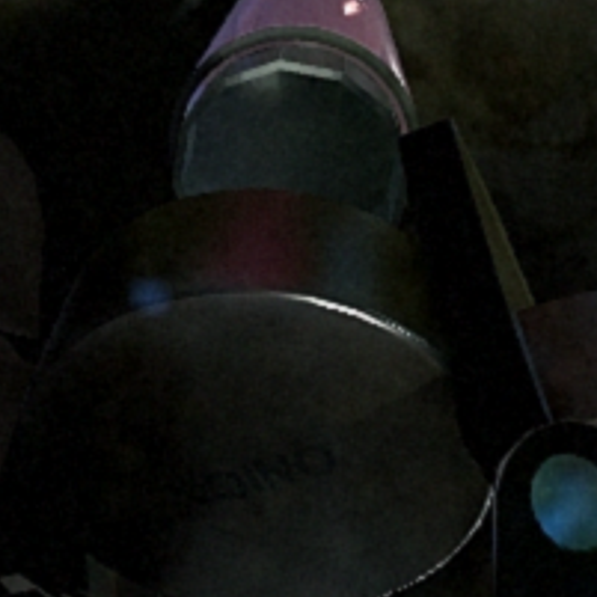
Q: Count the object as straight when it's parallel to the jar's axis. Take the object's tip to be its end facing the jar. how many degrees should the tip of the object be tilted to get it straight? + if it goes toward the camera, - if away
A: -11°
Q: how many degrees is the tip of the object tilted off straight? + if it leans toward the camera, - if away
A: +11°
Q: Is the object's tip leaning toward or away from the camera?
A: It's leaning toward the camera.
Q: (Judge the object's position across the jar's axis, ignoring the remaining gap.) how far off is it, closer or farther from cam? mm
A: farther, 2 mm
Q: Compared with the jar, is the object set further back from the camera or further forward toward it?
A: Further back
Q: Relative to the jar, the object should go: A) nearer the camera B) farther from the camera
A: A
